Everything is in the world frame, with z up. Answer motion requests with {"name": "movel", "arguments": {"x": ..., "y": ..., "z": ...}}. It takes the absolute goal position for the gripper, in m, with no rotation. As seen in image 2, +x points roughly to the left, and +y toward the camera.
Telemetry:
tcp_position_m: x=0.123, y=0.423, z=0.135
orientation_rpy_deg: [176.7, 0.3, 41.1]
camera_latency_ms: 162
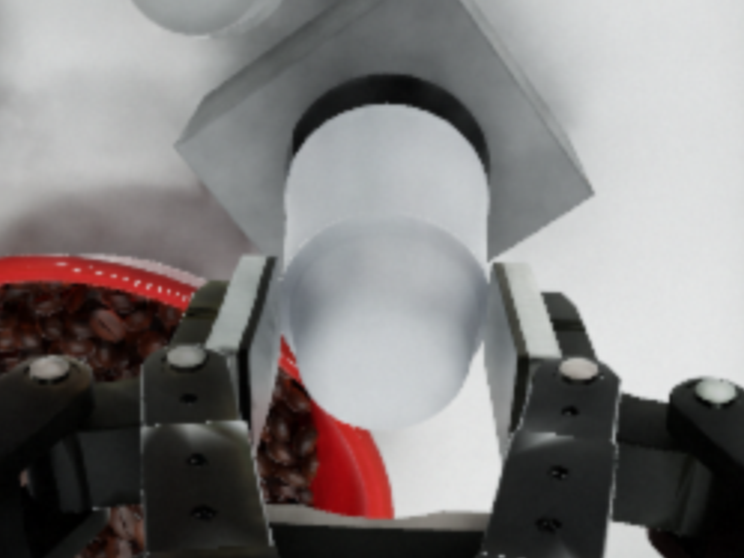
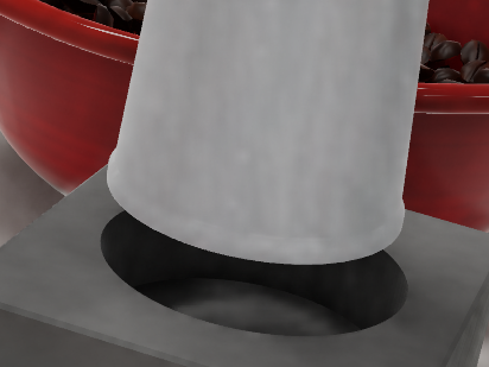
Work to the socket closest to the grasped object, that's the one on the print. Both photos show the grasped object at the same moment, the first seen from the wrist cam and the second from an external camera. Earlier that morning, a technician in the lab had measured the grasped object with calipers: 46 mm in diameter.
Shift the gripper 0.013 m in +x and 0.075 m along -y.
{"name": "movel", "arguments": {"x": 0.136, "y": 0.348, "z": 0.135}}

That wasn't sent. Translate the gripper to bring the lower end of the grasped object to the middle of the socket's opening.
{"name": "movel", "arguments": {"x": 0.121, "y": 0.425, "z": 0.126}}
